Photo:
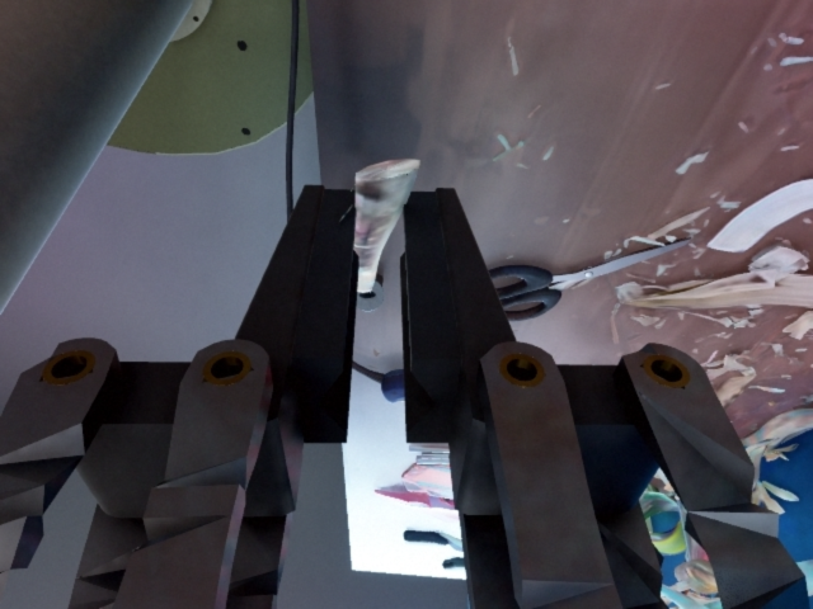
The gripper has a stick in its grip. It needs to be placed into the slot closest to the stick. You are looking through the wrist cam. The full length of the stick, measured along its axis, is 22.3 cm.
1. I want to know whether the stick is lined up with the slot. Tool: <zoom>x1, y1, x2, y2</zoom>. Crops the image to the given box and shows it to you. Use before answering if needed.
<zoom>320, 230, 450, 360</zoom>
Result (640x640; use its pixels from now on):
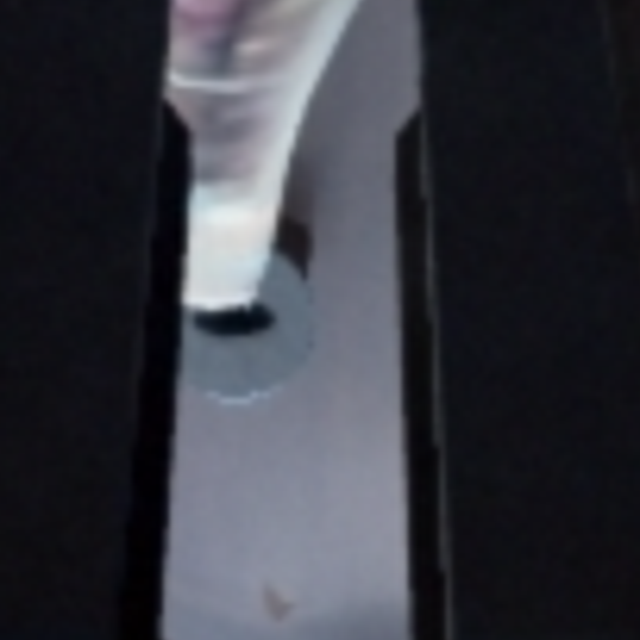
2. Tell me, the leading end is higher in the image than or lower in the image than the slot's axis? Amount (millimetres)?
higher, 2.8 mm
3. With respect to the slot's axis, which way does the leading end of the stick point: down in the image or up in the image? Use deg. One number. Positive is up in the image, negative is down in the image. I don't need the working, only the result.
-4
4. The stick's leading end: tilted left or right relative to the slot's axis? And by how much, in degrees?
left, 1°
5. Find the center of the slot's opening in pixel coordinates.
(234, 319)
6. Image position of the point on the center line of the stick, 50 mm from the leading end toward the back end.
(228, 248)
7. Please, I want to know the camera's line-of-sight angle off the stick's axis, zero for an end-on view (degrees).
5°
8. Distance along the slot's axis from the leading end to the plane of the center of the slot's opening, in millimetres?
Hard to tell from nearly end-on: roughly 10 to 44 mm. A side view would settle it.
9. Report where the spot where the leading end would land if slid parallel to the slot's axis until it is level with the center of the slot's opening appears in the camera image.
(217, 297)
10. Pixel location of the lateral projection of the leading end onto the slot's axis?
(235, 316)
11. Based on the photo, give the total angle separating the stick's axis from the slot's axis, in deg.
4°
